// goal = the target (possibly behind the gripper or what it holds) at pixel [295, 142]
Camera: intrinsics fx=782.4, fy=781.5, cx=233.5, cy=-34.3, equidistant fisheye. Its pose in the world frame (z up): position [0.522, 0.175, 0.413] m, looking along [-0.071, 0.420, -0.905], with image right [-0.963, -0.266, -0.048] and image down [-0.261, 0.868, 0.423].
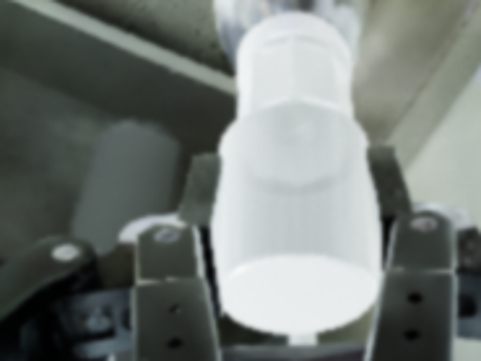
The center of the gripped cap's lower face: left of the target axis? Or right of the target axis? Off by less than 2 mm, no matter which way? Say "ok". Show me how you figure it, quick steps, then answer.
Leading end at (293, 153), target at (295, 142)
Gap along the axis ≈ 6.6 mm
Pushed straight on, it lands at (293, 136)
Its miss has a component of 1.9 px left
Scale that way ≈ 4.03 px/mm
Offset = 1.9 / 4.03 = 0.5 mm
=> ok
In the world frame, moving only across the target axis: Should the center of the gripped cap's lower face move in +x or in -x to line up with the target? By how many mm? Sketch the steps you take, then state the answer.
Move right ≈ 0.5 mm, along [-0.95, -0.33, 0.00]
Move away from the camera ≈ 1.6 mm, along [-0.33, 0.95, 0.00]
x: 0.5 × -0.95 + 1.6 × -0.33 = -1.0 mm
=> -x, 1.0 mm
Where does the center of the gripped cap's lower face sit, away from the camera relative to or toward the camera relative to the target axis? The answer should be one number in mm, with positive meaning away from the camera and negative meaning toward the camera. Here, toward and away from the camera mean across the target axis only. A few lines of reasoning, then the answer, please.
Leading end at (293, 153), target at (295, 142)
Gap along the axis ≈ 6.6 mm
Pushed straight on, it lands at (293, 136)
Its miss has a component of 5.2 px toward the camera
Scale that way ≈ 3.16 px/mm
Offset = 5.2 / 3.16 = 1.6 mm
=> -1.6
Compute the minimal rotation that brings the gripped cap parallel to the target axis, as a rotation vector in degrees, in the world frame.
[9, 4, 0]
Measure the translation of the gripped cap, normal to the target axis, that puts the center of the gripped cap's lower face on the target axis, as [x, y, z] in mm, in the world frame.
[-1.0, 1.4, 0.0]
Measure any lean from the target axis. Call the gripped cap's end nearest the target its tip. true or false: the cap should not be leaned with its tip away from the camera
false
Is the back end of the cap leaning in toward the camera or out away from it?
away
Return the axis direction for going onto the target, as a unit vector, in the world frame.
[0.00, 0.00, -1.00]
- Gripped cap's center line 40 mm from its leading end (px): (297, 295)
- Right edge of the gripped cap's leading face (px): (367, 150)
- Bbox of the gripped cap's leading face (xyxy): [219, 101, 367, 198]
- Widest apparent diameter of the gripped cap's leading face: 148 px
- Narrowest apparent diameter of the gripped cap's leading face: 97 px
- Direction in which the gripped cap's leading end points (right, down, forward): [0.03, -0.57, 0.82]
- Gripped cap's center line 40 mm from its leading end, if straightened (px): (296, 275)
